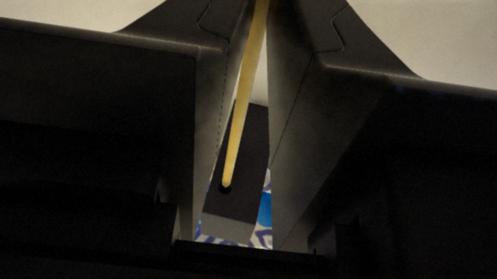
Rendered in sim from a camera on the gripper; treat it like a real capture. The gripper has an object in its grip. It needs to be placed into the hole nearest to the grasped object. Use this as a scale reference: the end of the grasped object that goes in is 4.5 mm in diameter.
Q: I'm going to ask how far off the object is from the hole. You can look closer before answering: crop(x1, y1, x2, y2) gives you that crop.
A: crop(180, 110, 280, 210)
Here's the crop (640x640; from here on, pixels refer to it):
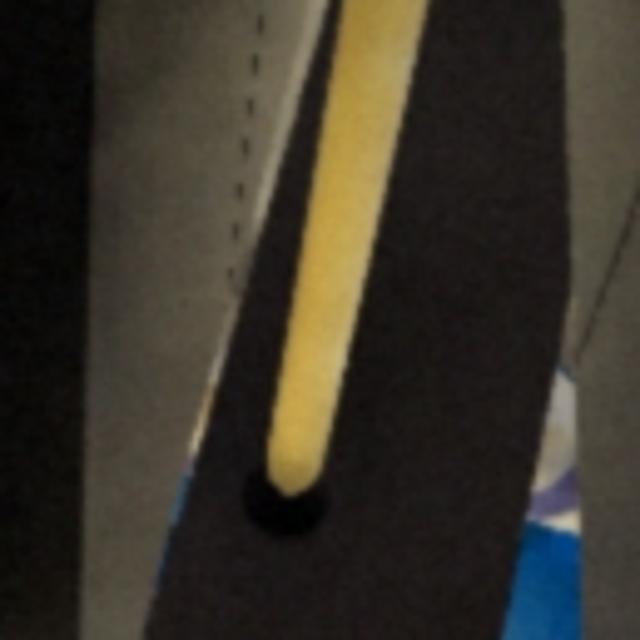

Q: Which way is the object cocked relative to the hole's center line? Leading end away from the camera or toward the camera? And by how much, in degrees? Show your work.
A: Leading end at (289,486)
50 mm back along its center line: (345,205)
If it were straight, that would be at (348,152)
The difference has a component of 51.9 px toward the camera
At about 12.52 px/mm, that's 51.9 / 12.52 = 4.1 mm
Its back end leans asin(4.1 / 50) = 5° that way, so its leading end points away from the camera
Final answer: Away, 5°

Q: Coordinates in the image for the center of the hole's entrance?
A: (285,497)

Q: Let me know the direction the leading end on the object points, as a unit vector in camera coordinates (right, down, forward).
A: [-0.13, 0.48, 0.87]

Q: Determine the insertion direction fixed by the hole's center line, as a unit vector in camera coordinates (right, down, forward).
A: [-0.13, 0.55, 0.83]

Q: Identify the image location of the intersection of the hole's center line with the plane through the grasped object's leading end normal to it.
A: (286,491)

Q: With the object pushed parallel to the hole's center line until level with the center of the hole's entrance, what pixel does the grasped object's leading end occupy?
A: (288,492)

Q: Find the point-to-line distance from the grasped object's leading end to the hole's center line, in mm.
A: 0.5 mm
